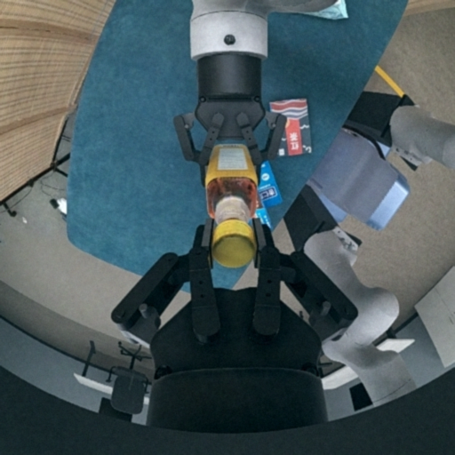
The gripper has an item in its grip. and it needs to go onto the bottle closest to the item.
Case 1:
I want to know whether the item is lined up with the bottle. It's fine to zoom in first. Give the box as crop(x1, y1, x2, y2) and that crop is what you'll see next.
crop(180, 150, 280, 250)
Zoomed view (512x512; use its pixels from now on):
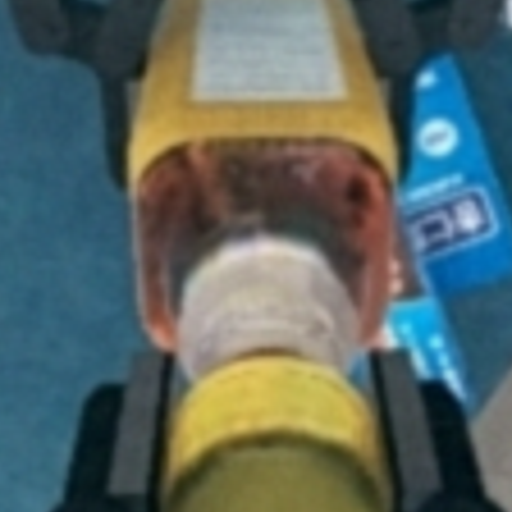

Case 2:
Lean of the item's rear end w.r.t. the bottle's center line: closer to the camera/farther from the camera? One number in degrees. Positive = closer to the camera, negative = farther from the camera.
-1

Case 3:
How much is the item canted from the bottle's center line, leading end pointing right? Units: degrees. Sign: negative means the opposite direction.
0

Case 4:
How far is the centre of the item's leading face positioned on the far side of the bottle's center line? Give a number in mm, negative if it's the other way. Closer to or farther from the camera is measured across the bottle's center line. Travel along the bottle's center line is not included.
-6.8

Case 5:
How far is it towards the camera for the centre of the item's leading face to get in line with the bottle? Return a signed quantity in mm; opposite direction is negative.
-6.8
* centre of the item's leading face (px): (272, 439)
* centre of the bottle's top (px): (270, 401)
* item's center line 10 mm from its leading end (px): (273, 480)
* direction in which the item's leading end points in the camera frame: [0.00, -0.57, 0.82]
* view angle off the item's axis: 37 deg
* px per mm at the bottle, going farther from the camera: 4.9
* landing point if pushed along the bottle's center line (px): (270, 368)
